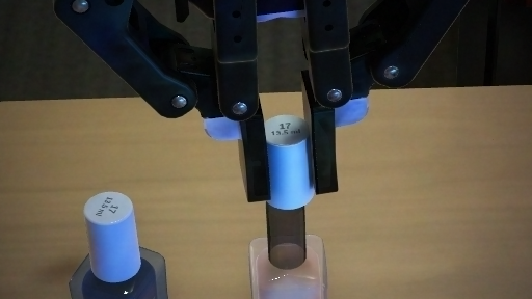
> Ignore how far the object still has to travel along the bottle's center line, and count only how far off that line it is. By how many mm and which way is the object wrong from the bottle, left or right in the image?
1 mm right
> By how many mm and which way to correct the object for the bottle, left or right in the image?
1 mm left
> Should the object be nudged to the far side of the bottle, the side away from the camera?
No
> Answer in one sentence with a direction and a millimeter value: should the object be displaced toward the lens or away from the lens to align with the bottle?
It should be displaced 4 mm toward the lens.
